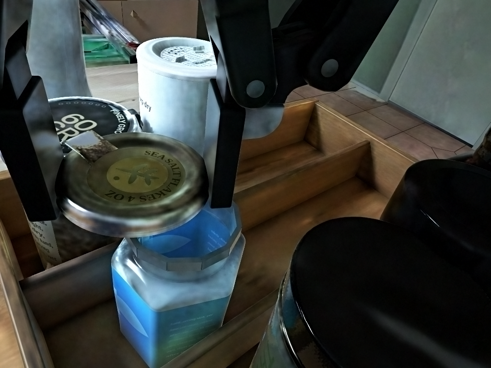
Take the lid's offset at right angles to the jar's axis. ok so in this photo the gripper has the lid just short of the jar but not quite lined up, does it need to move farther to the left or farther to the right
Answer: farther to the right

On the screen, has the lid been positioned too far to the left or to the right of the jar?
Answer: It has been positioned too far to the left.

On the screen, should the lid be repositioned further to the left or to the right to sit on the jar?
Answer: It should be repositioned further to the right.
